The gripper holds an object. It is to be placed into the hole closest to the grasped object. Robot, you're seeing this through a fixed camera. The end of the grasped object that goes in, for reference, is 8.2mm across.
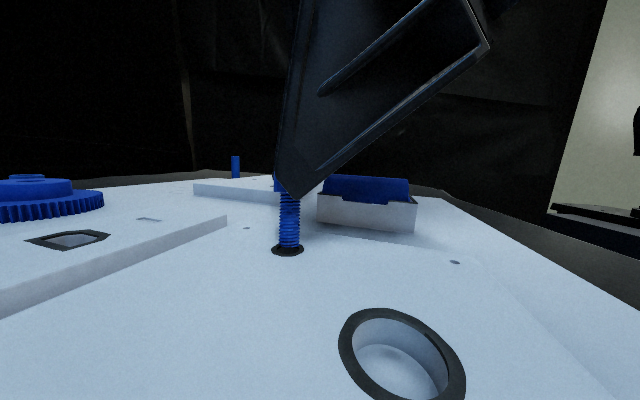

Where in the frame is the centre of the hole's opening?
(288, 249)
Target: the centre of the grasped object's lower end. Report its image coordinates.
(288, 244)
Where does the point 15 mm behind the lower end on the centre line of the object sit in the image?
(290, 206)
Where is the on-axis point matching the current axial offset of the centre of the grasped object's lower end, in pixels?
(288, 244)
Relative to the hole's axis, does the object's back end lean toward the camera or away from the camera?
away
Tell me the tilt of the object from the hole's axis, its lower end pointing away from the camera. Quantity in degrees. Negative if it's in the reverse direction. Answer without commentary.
-10.6
